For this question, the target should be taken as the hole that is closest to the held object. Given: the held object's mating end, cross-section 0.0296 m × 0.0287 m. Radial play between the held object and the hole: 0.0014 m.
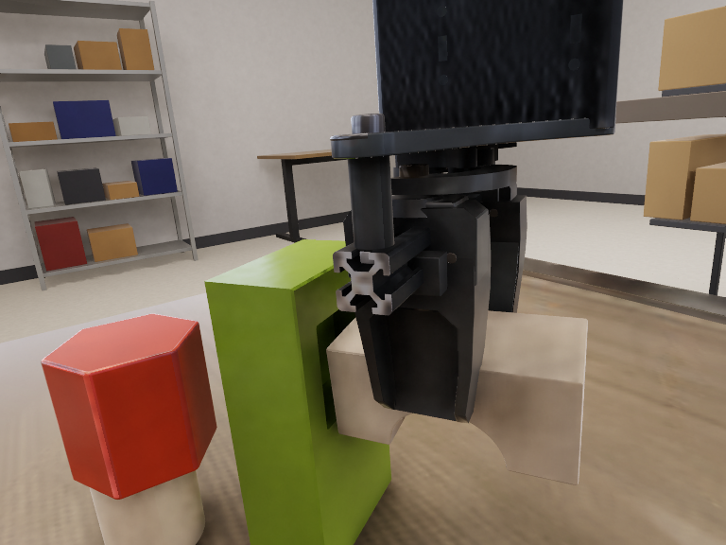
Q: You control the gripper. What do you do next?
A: Twist the held object 6 deg clockwise, as seen from its tail end. Move the held object 2.6 mm up in the image and 2.2 mm closer to the camera. Then slide it straight in.
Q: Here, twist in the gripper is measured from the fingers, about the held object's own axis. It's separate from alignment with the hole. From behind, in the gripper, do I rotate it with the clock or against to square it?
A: with
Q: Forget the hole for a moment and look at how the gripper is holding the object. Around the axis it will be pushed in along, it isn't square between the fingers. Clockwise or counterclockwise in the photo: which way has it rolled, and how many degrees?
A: counterclockwise, 7 degrees
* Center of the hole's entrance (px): (349, 354)
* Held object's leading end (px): (353, 364)
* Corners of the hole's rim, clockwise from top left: (315, 326), (368, 287), (375, 376), (327, 430)
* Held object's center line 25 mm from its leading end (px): (433, 376)
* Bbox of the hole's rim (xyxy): [315, 287, 375, 430]
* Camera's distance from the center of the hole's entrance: 14.6 cm
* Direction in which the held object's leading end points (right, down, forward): [-0.90, -0.05, 0.43]
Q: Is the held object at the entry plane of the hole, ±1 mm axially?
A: Yes
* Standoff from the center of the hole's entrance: 0.9 mm
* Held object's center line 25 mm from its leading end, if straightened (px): (433, 376)
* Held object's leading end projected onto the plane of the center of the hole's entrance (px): (351, 363)
